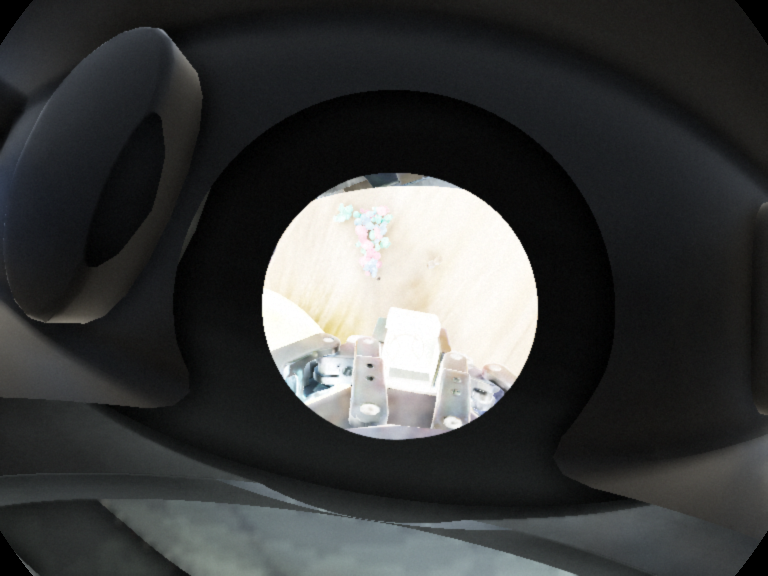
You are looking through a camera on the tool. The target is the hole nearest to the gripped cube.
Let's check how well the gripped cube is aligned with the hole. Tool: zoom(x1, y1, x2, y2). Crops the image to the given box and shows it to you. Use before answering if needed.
zoom(330, 290, 460, 420)
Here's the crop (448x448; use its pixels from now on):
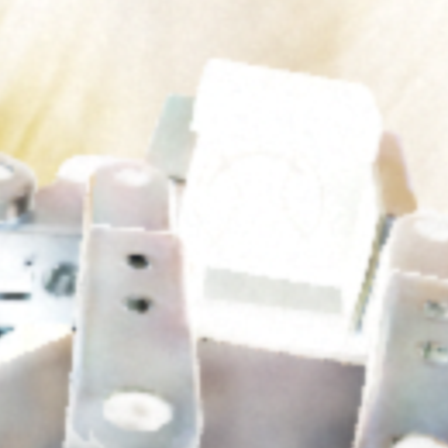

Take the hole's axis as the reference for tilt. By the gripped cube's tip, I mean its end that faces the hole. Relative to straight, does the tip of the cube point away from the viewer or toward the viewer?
away

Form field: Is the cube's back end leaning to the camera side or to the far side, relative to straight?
The back end leans 3° to the camera side.

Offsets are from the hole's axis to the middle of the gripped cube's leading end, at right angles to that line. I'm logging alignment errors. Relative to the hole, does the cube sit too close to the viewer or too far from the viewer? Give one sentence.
It sits too close to the viewer.

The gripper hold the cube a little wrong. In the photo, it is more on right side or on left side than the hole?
Left side

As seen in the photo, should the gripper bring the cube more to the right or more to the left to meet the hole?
It should bring it more to the right.

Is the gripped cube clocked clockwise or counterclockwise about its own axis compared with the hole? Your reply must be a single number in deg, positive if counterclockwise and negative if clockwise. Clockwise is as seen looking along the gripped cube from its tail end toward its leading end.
+5

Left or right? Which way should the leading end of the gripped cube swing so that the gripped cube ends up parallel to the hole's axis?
Right

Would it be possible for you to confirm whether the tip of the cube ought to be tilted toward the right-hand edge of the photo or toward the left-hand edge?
It ought to be tilted toward the right-hand edge.

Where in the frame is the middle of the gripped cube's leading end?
[259, 246]

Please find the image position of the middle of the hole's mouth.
[281, 278]

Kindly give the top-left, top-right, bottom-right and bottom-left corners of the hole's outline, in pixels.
[207, 244], [368, 262], [369, 318], [180, 295]

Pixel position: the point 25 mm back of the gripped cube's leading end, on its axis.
[285, 113]

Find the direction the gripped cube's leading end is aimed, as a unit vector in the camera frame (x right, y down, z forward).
[-0.16, 0.98, 0.12]

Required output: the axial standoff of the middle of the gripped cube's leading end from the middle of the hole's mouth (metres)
0.0078 m

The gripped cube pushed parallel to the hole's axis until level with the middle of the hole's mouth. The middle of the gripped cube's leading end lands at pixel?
[255, 287]
